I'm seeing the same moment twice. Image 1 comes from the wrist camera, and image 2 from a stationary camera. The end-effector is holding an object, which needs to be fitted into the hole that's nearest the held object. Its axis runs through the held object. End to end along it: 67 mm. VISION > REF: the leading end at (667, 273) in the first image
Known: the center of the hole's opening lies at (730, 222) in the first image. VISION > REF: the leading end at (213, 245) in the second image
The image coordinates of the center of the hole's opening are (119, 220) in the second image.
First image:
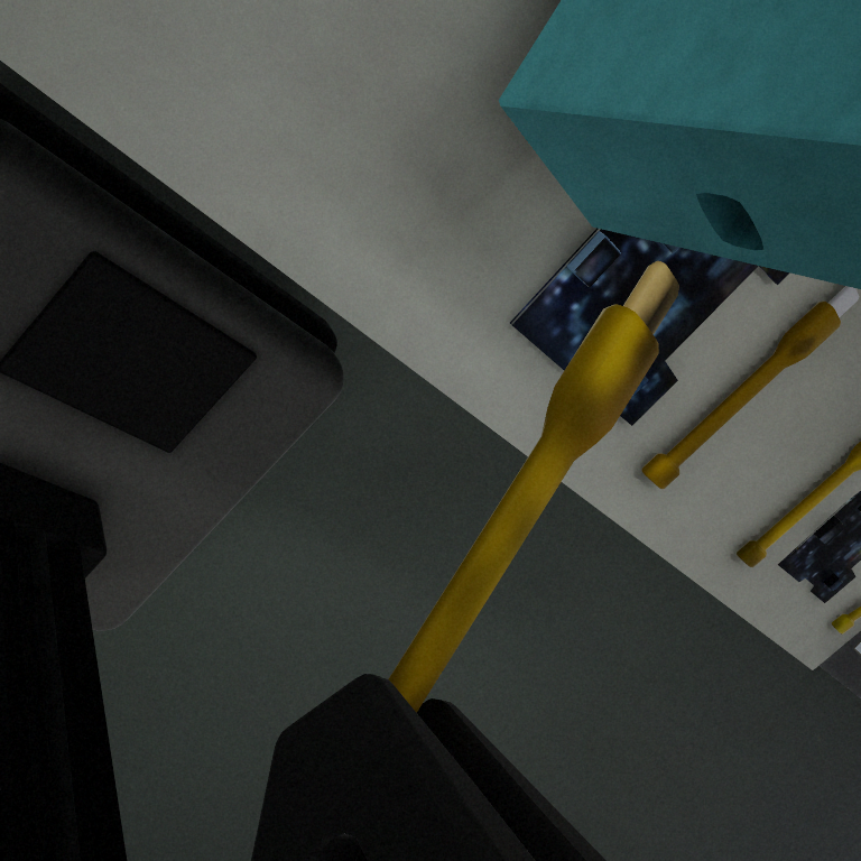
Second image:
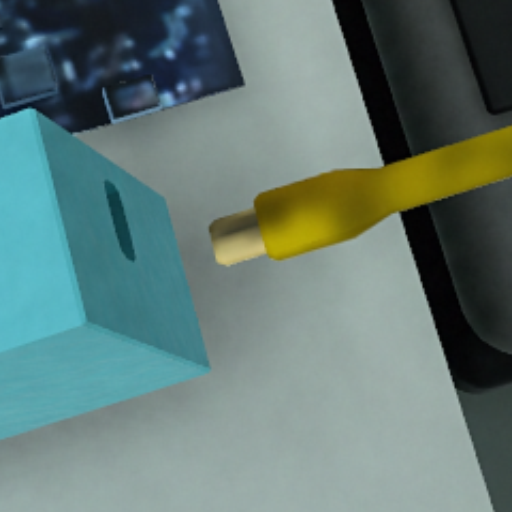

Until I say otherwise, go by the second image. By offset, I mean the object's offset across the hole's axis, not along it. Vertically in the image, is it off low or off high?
Low

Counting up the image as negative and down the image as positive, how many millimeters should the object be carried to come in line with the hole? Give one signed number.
-7.3 mm

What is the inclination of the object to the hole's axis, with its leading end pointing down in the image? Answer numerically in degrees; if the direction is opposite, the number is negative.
-1

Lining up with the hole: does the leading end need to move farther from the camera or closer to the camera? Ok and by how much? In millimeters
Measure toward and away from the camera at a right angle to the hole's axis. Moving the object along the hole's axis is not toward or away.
4.0 mm farther

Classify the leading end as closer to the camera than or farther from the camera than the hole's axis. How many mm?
4.0 mm closer
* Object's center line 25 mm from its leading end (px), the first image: (553, 456)
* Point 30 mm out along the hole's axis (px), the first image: (606, 426)
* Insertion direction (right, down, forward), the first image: [0.53, -0.85, 0.04]
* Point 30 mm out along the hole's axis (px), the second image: (323, 149)
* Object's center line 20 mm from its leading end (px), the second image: (355, 200)
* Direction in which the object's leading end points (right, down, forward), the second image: [-0.93, 0.30, 0.22]
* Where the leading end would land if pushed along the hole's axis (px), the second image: (129, 273)
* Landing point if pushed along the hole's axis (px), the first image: (722, 184)

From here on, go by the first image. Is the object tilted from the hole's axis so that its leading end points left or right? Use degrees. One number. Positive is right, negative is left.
1

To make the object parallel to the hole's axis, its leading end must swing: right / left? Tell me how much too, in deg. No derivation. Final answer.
1° left
